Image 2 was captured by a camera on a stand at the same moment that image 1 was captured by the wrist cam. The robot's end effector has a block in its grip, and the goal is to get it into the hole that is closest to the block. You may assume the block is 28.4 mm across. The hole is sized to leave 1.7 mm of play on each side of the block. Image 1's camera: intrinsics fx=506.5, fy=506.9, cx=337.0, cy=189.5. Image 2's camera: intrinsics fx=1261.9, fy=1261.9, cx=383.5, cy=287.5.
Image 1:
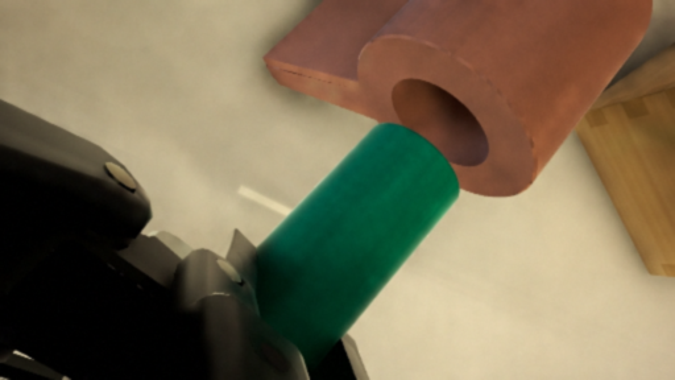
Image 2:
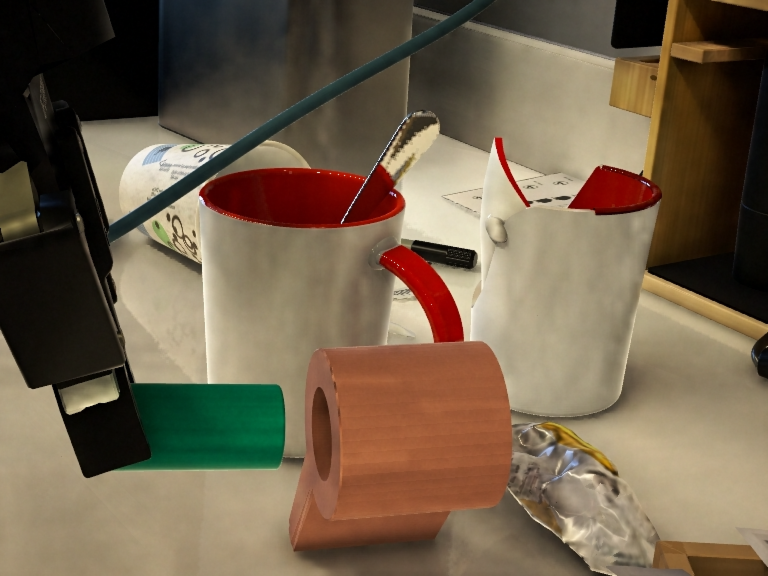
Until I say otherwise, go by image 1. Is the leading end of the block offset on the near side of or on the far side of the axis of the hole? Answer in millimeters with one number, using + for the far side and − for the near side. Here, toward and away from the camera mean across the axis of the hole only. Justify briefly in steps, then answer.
Image 1: leading end at [414, 163], hole at [437, 124]
Image 2: leading end at [278, 426], hole at [321, 434]
Let g be the gap along the axis, d the offset away from image 1's camera, and s the offset to the right in image 1
s ≈ 2.2 mm
In image 1 it looks 11.3 mm out along the axis: 0.88 g + 0.48 d = 11.3
In image 2 it looks -3.3 mm across the axis (down is positive): 0.98 d + 0.22 s = -3.3
Solving: g = 14.9 mm, d = -3.9 mm
Final answer: -3.9
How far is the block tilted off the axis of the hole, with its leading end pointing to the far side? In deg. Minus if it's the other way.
3
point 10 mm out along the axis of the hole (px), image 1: [415, 149]
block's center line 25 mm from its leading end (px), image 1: [352, 232]
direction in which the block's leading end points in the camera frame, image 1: [0.65, -0.68, 0.33]
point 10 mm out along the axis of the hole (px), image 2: [292, 435]
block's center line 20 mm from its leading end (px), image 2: [218, 426]
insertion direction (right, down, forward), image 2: [0.97, -0.03, 0.26]
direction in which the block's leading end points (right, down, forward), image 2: [0.97, 0.03, 0.24]
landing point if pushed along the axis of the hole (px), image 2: [322, 424]
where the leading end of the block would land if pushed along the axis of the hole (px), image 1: [448, 124]
